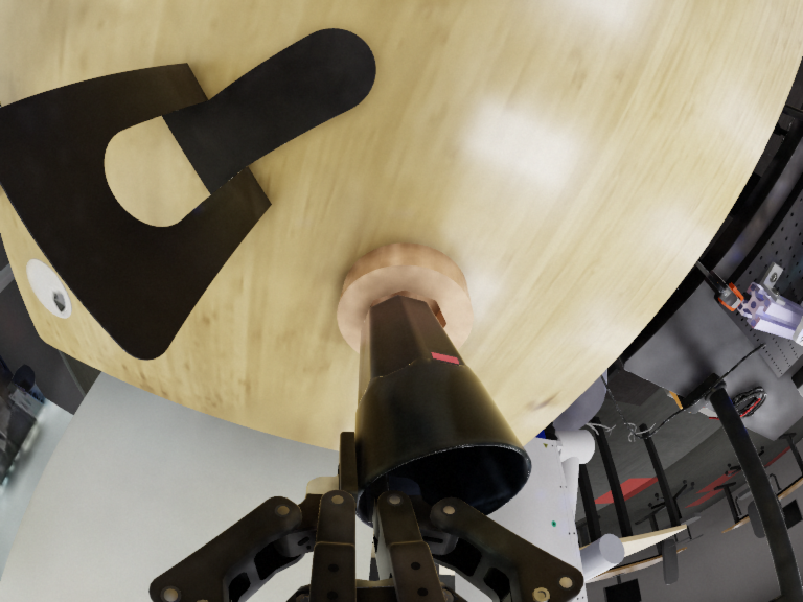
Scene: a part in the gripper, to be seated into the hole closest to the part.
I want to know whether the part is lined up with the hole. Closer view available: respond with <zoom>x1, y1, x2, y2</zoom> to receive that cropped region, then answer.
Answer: <zoom>250, 260, 570, 580</zoom>
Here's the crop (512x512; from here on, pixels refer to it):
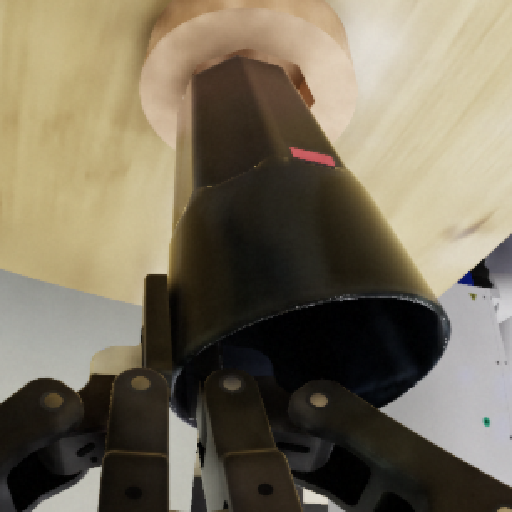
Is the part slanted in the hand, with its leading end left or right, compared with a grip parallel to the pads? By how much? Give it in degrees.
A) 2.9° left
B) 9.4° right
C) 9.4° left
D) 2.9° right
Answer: A
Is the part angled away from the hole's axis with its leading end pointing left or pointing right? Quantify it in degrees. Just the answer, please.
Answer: 10.4° left
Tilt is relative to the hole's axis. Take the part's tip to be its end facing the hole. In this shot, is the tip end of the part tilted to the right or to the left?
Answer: It's tilted to the left.
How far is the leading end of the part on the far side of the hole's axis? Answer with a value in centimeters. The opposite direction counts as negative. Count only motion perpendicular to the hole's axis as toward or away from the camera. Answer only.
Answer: -0.3
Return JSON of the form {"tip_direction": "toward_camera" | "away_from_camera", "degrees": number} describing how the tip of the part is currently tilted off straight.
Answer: {"tip_direction": "away_from_camera", "degrees": 8.9}
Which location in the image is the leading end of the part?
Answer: (238, 107)
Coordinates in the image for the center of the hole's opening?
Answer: (248, 101)
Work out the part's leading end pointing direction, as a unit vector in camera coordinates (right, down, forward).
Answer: [-0.16, -0.49, 0.86]
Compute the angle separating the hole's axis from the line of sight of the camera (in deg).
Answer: 42.1
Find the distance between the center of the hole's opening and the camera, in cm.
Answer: 25.1 cm
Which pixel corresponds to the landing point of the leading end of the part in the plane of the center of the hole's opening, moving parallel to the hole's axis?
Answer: (238, 95)
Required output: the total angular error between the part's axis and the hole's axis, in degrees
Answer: 13.7
